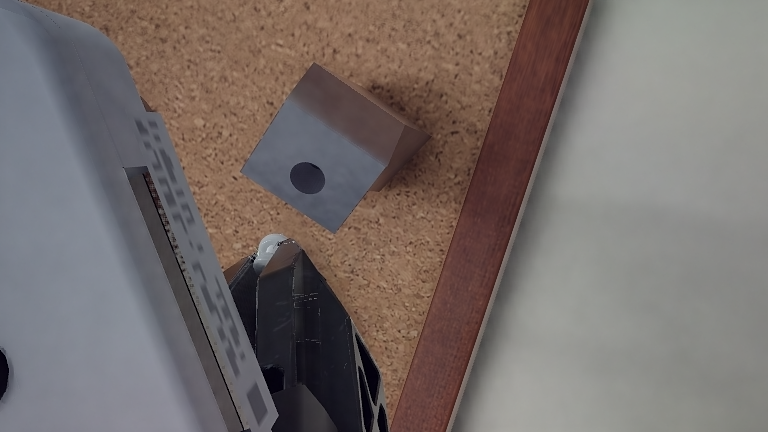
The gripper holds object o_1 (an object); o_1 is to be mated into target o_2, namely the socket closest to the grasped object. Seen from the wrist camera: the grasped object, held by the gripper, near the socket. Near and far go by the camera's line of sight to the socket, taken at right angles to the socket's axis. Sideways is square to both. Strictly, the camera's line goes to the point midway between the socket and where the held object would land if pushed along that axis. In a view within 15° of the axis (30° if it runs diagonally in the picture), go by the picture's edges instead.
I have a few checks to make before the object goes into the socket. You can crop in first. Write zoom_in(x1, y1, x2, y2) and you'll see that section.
zoom_in(180, 120, 360, 300)
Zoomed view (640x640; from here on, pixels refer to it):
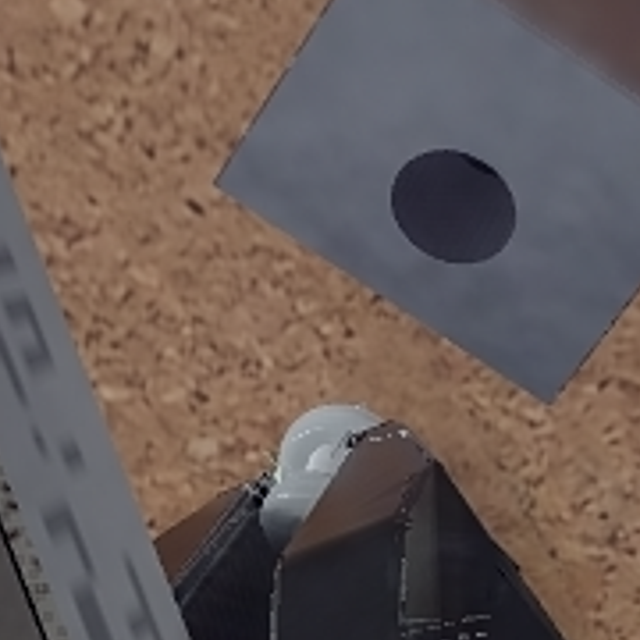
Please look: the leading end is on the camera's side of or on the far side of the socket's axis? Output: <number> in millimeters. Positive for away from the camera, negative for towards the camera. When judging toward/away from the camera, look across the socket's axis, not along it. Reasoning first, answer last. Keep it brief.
Leading end at x=364, y=402, socket at x=453, y=207
Gap along the axis ≈ 28.0 mm
Pushed straight in, it lands at x=474, y=209
Its miss has a component of 8.9 px towards the camera
Scale that way ≈ 10.85 px/mm
Offset = 8.9 / 10.85 = 0.8 mm
So: -0.8
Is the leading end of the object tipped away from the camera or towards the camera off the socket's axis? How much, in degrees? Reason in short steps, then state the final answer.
Leading end at x=364, y=402
10 mm back along its center line: x=344, y=452
If it were straight, that would be at x=318, y=482
The difference has a component of 34.5 px towards the camera
At about 11.87 px/mm, that's 34.5 / 11.87 = 2.9 mm
Its tail end leans asin(2.9 / 10) = 17° that way, so its leading end points away from the camera
So: Away, 17°
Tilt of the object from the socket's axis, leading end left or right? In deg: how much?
Left, 3°
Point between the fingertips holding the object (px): x=324, y=488
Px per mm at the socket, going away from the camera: 10.8
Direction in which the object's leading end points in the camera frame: [0.01, -0.31, 0.95]
